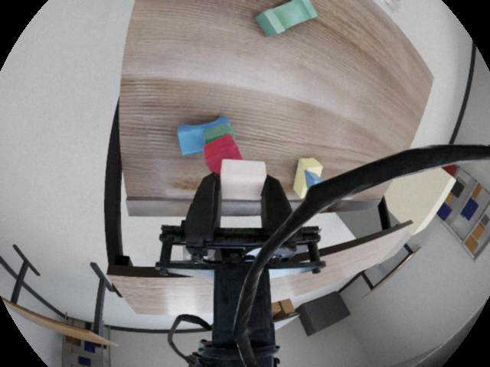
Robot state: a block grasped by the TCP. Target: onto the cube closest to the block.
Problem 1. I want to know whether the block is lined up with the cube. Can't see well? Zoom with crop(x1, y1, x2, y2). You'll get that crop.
crop(180, 110, 280, 210)
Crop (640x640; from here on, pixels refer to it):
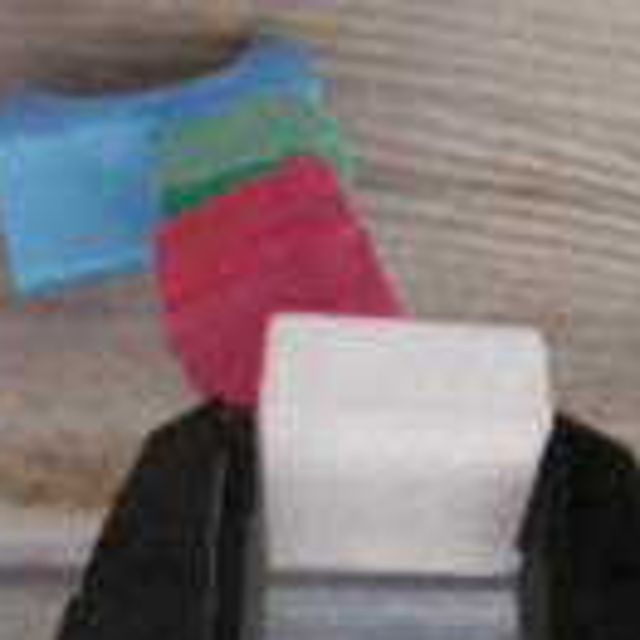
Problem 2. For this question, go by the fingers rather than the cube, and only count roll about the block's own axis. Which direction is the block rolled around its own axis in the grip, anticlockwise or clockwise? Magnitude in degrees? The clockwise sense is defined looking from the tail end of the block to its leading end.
clockwise, 1 degree
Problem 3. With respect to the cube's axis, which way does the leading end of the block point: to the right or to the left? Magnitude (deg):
right, 19 degrees
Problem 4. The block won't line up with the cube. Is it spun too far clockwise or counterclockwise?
It's spun 23° too far clockwise.
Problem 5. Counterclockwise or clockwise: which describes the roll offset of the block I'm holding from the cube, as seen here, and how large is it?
Clockwise, 23°.
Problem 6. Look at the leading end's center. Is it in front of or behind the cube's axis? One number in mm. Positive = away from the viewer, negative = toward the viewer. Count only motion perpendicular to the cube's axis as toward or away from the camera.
-2.0
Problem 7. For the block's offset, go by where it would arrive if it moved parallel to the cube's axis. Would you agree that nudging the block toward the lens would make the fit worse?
Yes
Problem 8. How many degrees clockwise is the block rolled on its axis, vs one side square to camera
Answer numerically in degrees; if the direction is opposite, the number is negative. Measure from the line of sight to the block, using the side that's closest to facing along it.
4
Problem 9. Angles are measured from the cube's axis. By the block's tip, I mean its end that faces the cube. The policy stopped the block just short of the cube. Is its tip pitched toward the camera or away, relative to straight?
Its tip is pitched toward the camera.
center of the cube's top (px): (301, 359)
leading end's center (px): (396, 400)
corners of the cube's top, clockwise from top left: (151, 319), (361, 220), (437, 397), (248, 485)
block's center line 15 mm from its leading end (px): (395, 503)
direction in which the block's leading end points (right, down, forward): [0.00, -0.80, 0.60]
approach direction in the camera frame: [-0.26, -0.56, 0.78]
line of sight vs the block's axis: 50 degrees
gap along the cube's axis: 20.4 mm
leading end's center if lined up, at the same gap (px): (331, 442)
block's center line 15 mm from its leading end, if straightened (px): (430, 471)
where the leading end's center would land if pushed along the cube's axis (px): (359, 321)
